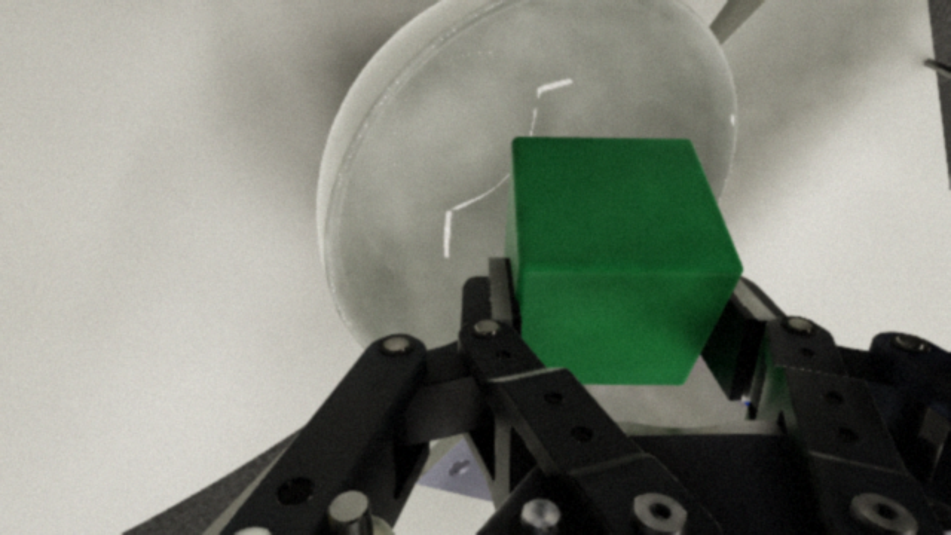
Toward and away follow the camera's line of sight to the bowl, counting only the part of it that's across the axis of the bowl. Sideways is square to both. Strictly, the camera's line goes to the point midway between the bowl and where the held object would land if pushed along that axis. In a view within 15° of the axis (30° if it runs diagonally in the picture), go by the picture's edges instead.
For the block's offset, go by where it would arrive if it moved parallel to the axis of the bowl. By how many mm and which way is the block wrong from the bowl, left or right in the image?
13.0 mm right
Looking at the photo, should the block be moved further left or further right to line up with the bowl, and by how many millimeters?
Further left, 13.0 mm
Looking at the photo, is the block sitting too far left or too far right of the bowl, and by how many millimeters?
Too far right, 13.0 mm
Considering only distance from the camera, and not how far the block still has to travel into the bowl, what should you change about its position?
Move it farther from the camera
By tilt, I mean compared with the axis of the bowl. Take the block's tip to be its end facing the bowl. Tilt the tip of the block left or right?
Left
